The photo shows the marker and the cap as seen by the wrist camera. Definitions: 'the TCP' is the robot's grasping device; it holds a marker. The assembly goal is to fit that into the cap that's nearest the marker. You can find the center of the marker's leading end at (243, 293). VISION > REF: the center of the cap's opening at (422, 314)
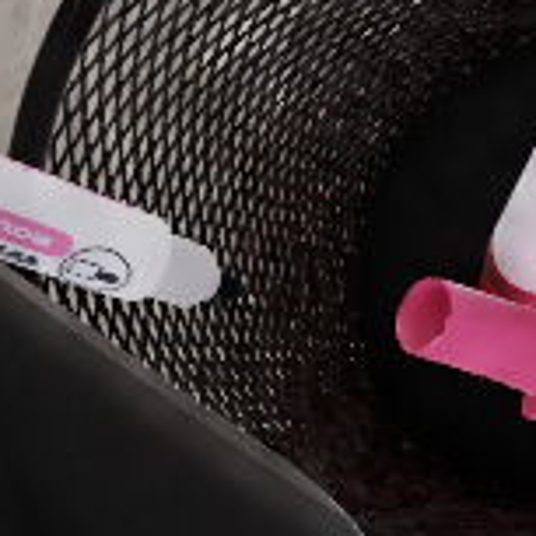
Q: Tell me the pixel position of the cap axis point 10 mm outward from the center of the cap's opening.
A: (367, 296)
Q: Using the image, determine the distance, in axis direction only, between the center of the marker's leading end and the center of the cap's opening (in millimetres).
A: 28.0
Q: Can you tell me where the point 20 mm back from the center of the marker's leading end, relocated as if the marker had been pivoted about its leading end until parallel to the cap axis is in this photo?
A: (96, 242)
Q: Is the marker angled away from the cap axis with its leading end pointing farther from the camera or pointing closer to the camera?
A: Farther
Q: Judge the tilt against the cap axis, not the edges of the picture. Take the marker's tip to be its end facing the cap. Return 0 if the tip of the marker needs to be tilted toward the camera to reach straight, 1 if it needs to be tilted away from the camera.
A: 0
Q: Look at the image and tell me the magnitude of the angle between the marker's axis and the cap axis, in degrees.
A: 8
